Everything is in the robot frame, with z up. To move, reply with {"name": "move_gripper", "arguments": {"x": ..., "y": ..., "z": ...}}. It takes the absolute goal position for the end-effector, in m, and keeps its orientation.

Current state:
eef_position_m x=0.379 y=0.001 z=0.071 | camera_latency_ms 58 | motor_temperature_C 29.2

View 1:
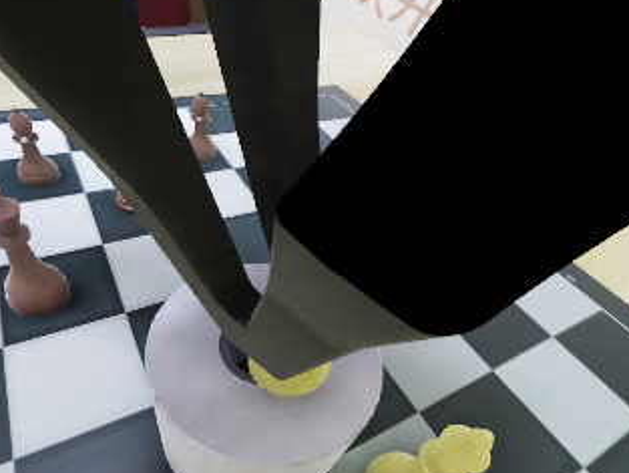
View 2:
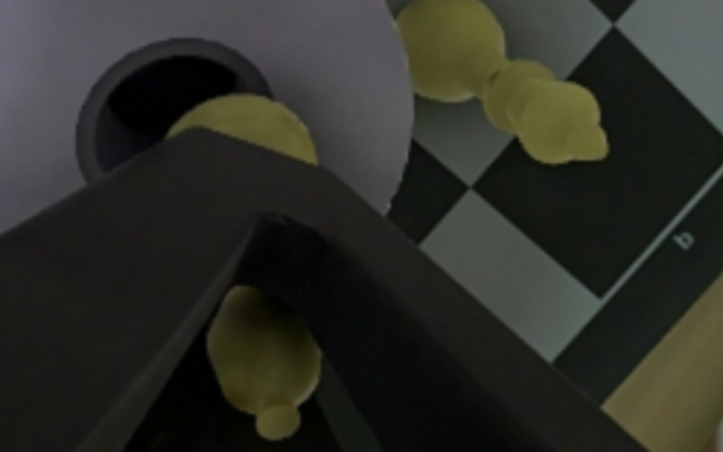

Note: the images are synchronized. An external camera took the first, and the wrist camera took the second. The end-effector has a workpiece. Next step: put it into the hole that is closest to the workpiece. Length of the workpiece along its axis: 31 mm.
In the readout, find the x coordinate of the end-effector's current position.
0.379

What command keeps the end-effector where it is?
{"name": "move_gripper", "arguments": {"x": 0.379, "y": 0.001, "z": 0.071}}
